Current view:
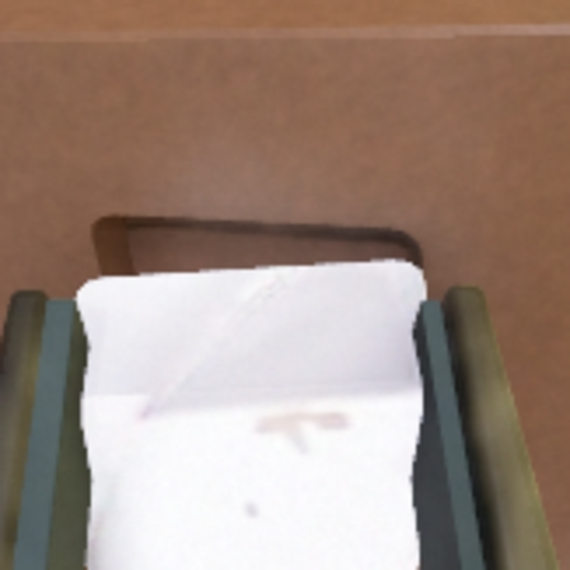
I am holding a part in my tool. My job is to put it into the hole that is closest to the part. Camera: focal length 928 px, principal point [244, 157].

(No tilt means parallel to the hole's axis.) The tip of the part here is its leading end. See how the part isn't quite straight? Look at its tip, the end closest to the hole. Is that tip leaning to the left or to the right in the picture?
Left
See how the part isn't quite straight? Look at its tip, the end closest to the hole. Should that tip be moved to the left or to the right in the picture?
Right
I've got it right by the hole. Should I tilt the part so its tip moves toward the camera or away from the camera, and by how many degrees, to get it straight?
Tip toward the camera, 3°
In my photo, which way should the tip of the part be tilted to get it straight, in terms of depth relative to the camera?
Toward the camera
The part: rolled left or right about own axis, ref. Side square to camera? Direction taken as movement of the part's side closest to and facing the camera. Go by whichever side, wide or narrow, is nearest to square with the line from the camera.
Left
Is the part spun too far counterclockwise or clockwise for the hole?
Clockwise
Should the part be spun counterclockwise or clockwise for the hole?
Counterclockwise
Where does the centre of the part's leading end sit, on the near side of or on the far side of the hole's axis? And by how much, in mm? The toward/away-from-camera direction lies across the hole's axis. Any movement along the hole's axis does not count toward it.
Near side, 3 mm
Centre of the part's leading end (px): [250, 370]
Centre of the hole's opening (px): [258, 338]
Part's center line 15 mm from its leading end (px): [249, 465]
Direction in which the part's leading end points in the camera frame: [0.01, -0.61, 0.79]
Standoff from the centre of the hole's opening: 8 mm
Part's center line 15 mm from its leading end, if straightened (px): [221, 462]
